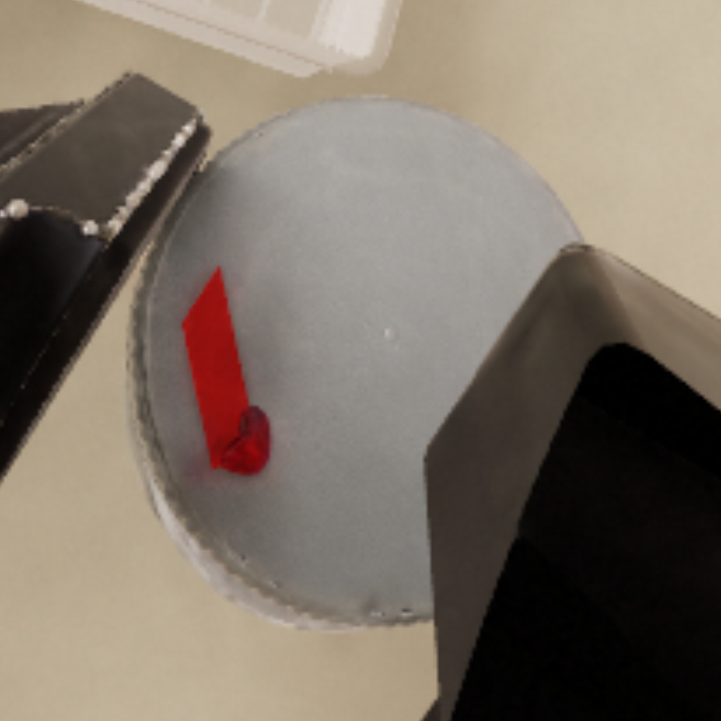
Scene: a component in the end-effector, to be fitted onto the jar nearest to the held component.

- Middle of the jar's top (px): (355, 411)
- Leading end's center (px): (365, 338)
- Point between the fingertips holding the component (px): (383, 319)
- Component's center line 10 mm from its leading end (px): (393, 332)
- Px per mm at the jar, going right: 8.9
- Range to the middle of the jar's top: 11.2 cm
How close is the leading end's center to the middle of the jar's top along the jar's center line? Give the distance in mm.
Can't tell exactly from nearly end-on: roughly 1 to 13 mm. A look from the side would settle it.
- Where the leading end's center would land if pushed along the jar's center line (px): (357, 335)
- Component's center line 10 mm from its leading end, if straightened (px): (387, 347)
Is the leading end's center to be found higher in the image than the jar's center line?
Yes
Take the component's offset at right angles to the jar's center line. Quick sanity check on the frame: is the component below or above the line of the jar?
Above
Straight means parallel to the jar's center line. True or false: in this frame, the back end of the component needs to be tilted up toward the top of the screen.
False
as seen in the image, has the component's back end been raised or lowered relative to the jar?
it's been raised.
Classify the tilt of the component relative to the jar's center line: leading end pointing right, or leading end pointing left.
Left
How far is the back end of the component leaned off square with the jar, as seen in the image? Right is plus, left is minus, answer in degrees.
3°
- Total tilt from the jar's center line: 8°
